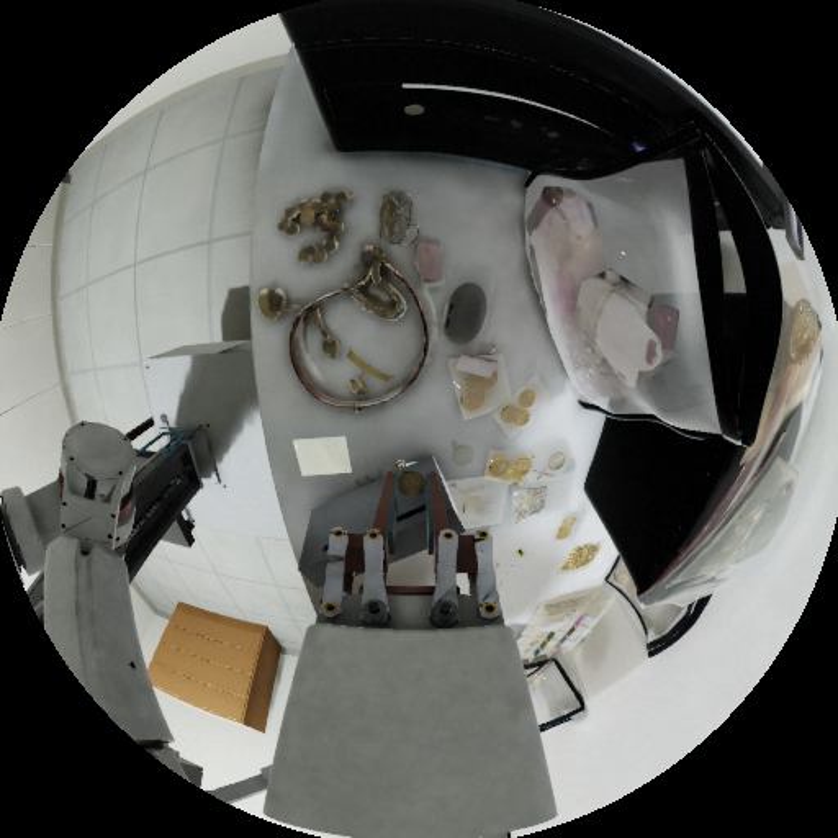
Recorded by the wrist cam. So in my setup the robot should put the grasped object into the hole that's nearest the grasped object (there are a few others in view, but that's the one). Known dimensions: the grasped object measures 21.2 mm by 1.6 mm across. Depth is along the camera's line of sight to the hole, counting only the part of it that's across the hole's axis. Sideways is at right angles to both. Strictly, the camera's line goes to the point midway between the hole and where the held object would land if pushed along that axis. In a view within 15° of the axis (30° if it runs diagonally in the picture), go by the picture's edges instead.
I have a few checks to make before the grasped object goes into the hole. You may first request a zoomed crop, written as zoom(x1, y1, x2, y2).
zoom(340, 400, 510, 570)
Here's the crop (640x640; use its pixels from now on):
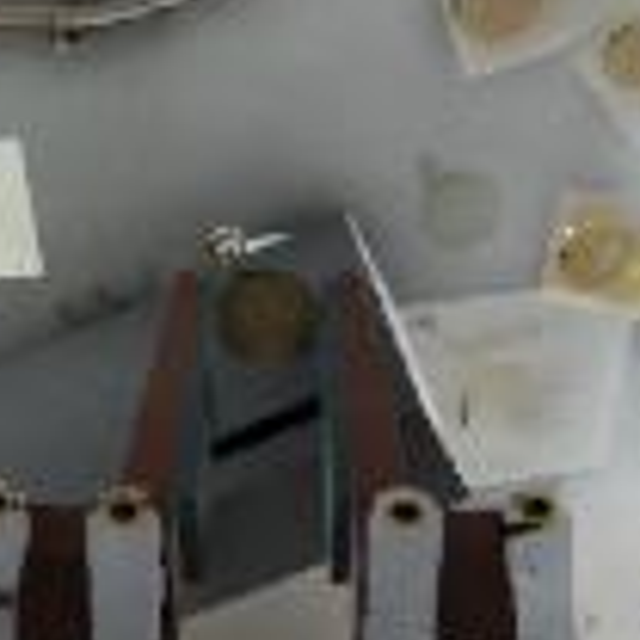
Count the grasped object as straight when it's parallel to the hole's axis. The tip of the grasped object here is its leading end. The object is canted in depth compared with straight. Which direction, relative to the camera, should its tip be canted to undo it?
Away from the camera
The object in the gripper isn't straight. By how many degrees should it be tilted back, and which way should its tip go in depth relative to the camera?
7°, tip away from the camera
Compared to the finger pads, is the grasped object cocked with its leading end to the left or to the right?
Right
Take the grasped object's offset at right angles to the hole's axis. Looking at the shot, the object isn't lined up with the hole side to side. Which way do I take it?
Left
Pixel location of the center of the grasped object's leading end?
[291, 364]
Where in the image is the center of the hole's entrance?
[267, 428]
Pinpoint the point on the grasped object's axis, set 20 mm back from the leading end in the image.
[246, 282]
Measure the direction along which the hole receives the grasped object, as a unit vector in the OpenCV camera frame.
[0.41, 0.83, 0.38]
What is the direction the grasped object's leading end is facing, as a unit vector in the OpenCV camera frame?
[0.42, 0.87, 0.26]
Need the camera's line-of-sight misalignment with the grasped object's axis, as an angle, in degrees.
62 deg
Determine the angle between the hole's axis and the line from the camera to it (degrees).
52 deg
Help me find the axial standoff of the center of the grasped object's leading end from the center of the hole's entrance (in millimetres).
12.3 mm
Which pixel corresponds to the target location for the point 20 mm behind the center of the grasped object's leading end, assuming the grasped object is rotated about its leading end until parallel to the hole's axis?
[246, 289]
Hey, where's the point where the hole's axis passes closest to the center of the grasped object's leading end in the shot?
[240, 387]
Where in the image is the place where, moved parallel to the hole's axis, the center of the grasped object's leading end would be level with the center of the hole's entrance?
[316, 406]
